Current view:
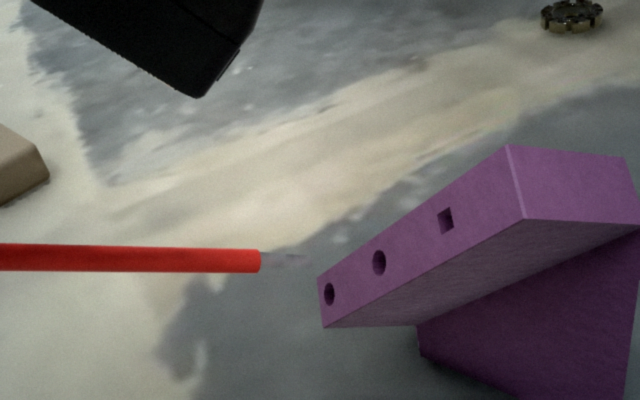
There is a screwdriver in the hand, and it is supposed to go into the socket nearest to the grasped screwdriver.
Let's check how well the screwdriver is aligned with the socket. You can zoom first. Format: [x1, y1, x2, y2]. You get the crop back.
[170, 140, 420, 390]
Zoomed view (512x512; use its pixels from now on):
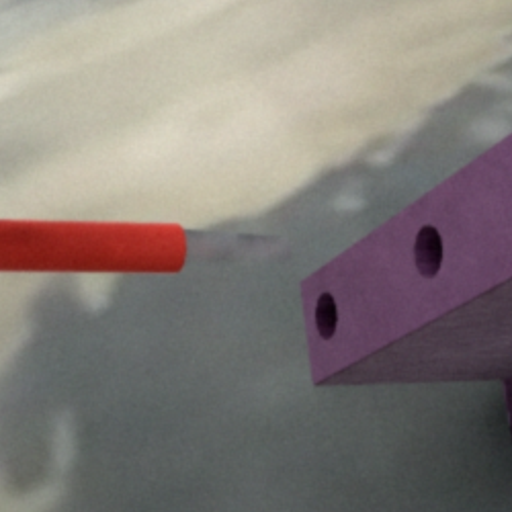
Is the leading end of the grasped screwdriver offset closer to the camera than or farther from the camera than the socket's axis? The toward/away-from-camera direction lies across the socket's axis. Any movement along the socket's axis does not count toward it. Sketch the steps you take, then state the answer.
Leading end at x=286, y=250, socket at x=428, y=251
Gap along the axis ≈ 21.5 mm
Pushed straight in, it lands at x=434, y=252
Its miss has a component of 6.8 px closer to the camera
Scale that way ≈ 3.97 px/mm
Offset = 6.8 / 3.97 = 1.7 mm
Answer: closer
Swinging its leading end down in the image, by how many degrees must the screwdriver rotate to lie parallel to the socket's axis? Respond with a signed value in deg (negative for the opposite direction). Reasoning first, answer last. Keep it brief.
Leading end at x=286, y=250
20 mm back along its center line: x=130, y=247
If it were straight, that would be at x=132, y=248
The difference has a component of 0.5 px up in the image
At about 8.54 px/mm, that's 0.5 / 8.54 = 0.1 mm
Its back end leans asin(0.1 / 20) = 0° that way
Answer: 0
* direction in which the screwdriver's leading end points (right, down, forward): [0.91, 0.05, 0.42]
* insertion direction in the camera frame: [0.90, 0.05, 0.44]
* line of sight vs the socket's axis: 59°
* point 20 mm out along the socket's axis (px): x=291, y=249
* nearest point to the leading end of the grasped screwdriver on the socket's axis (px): x=280, y=249
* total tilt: 1°
